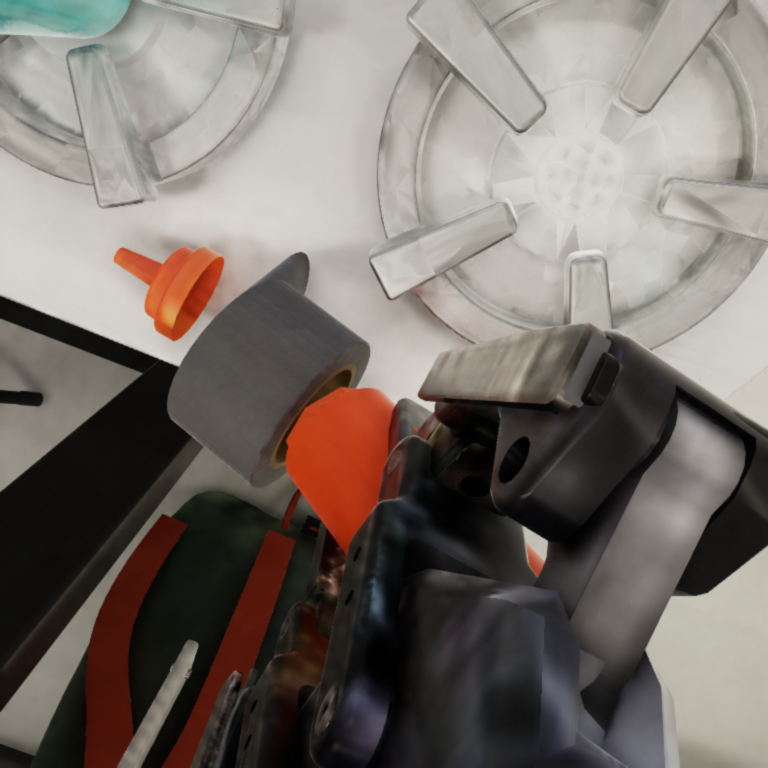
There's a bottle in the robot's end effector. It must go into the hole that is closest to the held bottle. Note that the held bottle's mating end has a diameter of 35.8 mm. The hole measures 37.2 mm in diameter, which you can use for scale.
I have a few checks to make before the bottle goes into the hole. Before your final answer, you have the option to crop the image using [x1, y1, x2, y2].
[210, 260, 470, 520]
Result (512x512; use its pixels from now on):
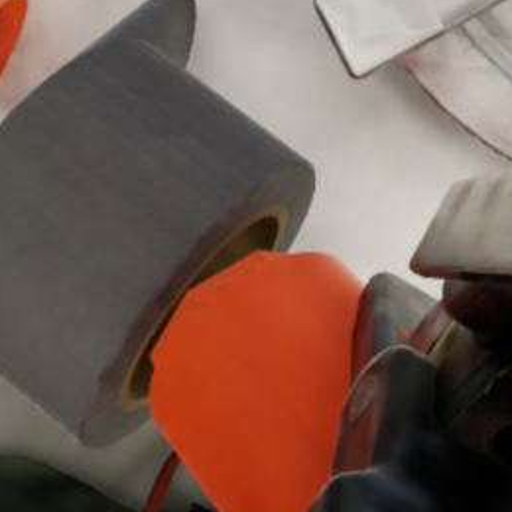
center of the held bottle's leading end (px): (240, 328)
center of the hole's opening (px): (206, 308)
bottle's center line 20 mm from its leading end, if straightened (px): (348, 413)
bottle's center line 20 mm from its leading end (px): (315, 422)

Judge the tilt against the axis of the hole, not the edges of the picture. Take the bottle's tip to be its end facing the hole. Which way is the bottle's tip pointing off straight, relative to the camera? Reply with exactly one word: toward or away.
away
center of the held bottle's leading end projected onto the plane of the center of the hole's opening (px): (186, 285)
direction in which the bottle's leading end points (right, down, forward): [-0.56, -0.60, 0.57]

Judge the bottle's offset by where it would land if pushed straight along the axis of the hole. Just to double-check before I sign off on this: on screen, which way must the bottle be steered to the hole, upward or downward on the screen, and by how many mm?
Downward, 0.8 mm

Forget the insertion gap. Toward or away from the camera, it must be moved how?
Away from the camera

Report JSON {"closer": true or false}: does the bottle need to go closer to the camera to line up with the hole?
{"closer": false}
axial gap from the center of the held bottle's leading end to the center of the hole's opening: 10.4 mm

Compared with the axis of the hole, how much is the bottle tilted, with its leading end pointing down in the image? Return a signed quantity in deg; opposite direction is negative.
-11

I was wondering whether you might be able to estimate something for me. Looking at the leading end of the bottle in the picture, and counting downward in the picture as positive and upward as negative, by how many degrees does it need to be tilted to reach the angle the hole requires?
+11°
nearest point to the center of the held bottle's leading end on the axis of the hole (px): (255, 347)
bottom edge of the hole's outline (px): (133, 399)
